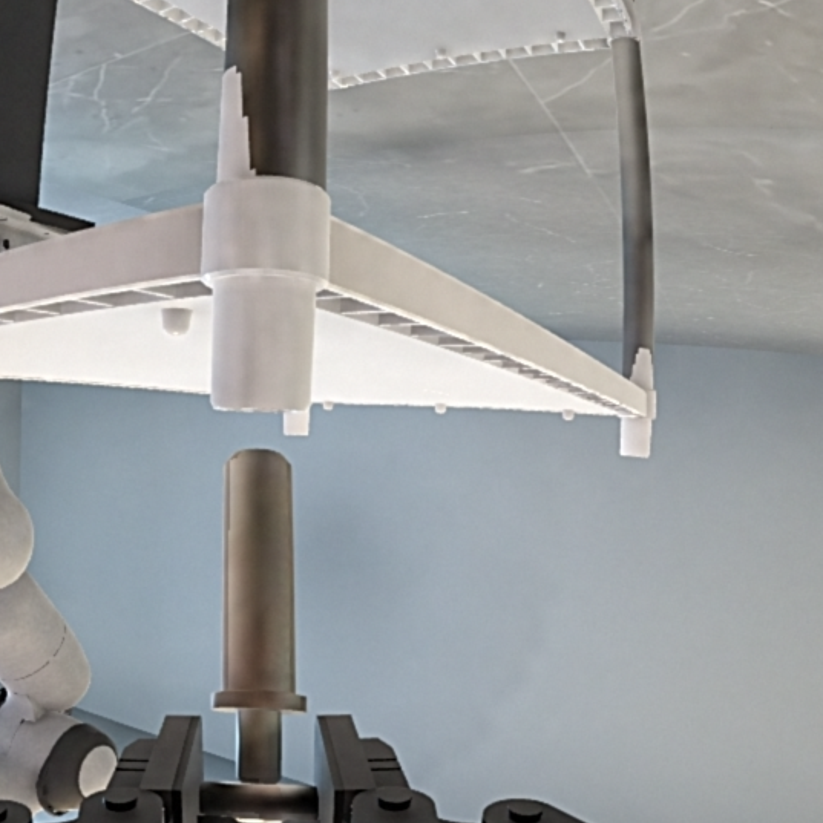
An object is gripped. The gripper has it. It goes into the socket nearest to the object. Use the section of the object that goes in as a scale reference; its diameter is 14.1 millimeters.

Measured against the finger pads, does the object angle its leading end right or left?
right
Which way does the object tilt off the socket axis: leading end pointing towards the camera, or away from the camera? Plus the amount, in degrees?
away, 19°
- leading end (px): (257, 455)
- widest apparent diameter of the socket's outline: 75 px
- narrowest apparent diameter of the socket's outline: 3 px
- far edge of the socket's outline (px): (260, 411)
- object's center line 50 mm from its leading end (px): (250, 705)
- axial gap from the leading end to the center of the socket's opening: 9.2 mm
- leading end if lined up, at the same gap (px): (258, 455)
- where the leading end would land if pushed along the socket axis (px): (259, 410)
